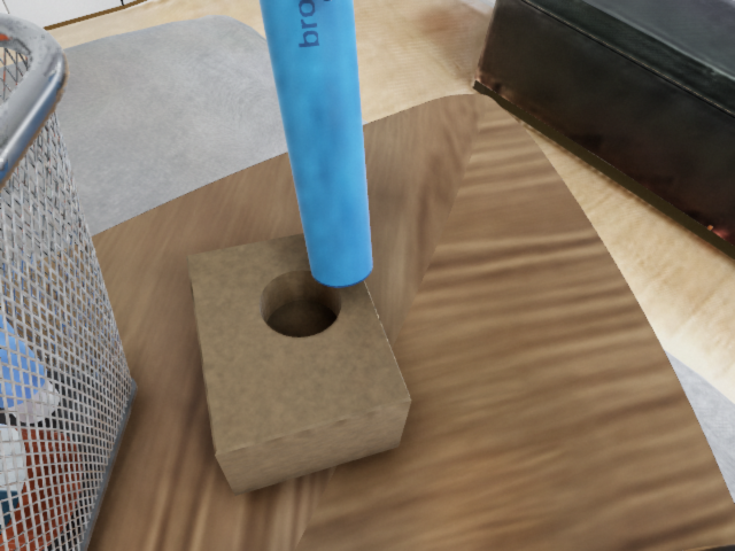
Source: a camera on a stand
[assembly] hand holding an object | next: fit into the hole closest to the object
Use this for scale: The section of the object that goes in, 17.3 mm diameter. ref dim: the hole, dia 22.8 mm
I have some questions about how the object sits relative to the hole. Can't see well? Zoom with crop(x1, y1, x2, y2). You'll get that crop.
crop(160, 30, 550, 420)
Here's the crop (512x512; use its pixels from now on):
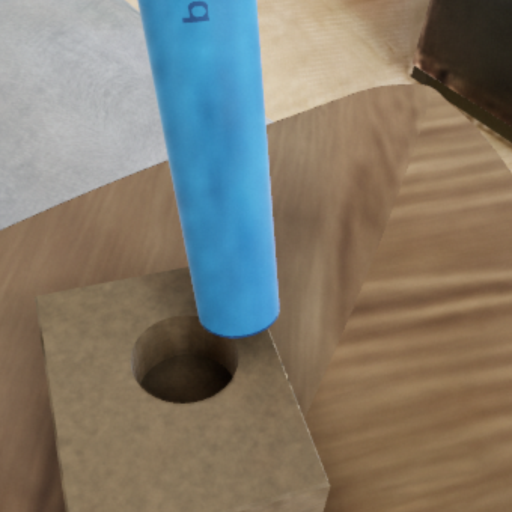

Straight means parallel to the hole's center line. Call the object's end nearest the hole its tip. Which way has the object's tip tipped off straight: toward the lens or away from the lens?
Toward the lens, by 13°.

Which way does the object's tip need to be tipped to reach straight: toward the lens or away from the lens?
Away from the lens, by 13°.

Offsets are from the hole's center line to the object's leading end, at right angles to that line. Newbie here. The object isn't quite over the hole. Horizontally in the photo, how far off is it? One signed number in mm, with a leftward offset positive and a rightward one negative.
-12 mm

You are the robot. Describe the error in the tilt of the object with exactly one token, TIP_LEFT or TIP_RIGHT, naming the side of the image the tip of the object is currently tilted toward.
TIP_RIGHT

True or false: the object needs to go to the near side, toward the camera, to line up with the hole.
True

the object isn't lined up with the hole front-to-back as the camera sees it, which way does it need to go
forward, toward the camera

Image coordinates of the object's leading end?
(239, 311)

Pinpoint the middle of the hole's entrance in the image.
(184, 357)

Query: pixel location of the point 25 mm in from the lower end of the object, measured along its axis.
(225, 208)

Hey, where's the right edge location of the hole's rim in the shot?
(238, 355)

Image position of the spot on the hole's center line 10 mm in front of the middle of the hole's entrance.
(182, 328)

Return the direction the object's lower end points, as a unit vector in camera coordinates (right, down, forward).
[0.07, 0.77, 0.64]

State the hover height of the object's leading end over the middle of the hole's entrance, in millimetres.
7

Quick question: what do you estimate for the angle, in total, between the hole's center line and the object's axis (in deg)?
14
